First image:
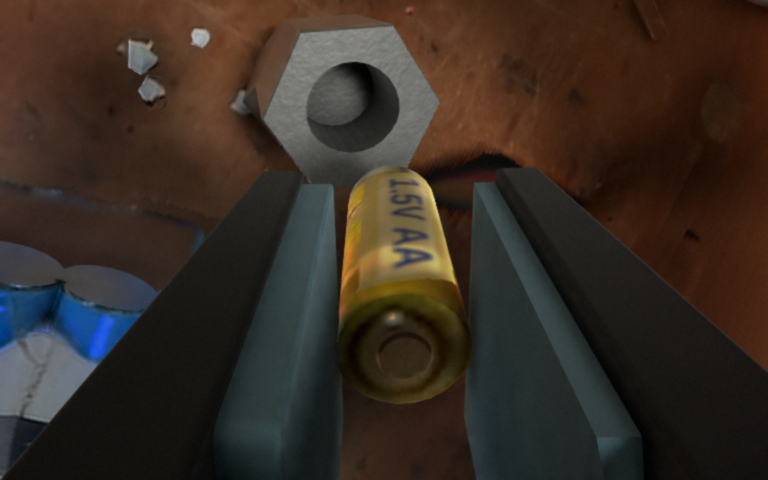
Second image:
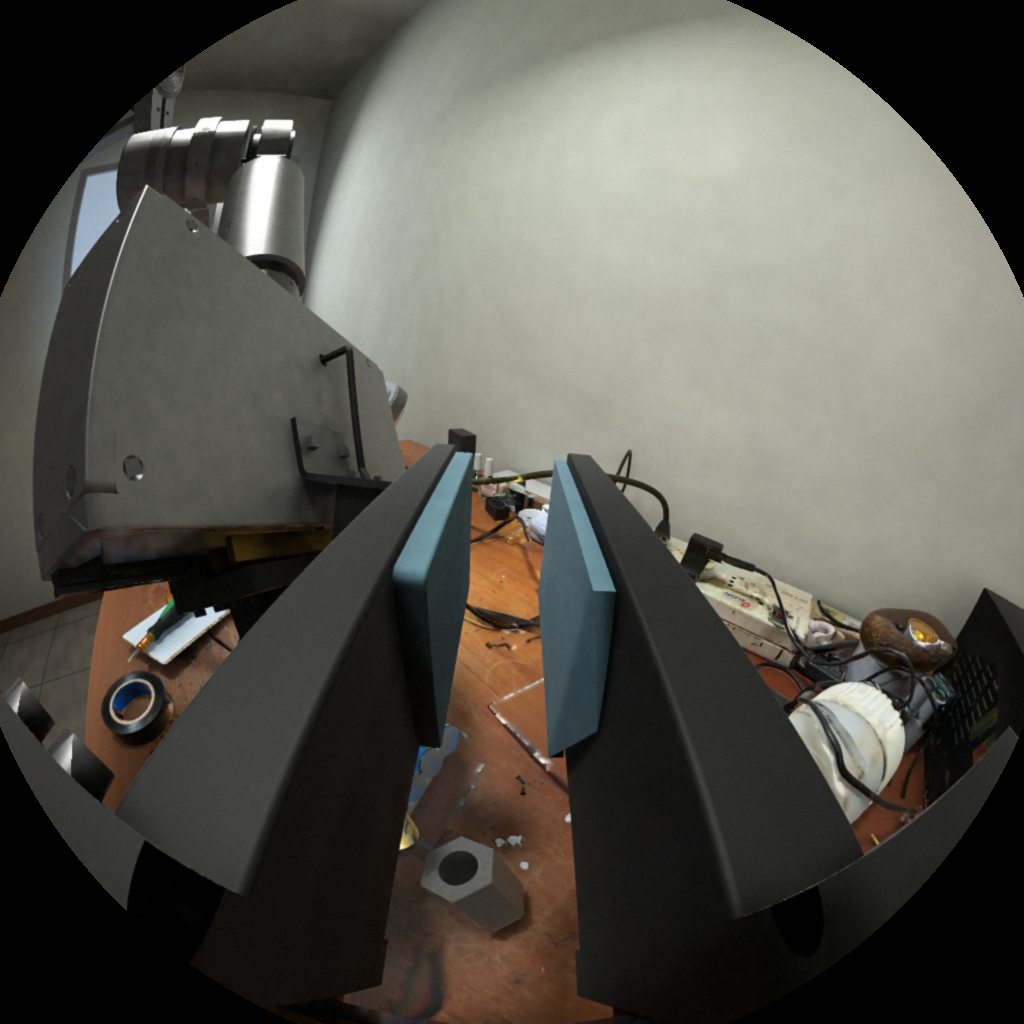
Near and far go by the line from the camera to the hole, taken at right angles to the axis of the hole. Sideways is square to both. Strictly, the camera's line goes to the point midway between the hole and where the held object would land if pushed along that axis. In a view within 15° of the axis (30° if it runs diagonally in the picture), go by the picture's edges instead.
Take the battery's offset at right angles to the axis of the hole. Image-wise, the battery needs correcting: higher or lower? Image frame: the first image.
Higher
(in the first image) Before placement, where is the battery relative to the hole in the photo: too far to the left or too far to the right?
It's too far to the right.
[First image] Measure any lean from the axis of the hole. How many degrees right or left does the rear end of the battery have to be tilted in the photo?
10.9° right.
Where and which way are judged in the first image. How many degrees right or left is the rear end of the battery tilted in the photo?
10.9° left.
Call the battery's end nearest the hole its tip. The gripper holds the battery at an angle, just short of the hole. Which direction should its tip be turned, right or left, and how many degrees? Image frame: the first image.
Left, 10.9 degrees
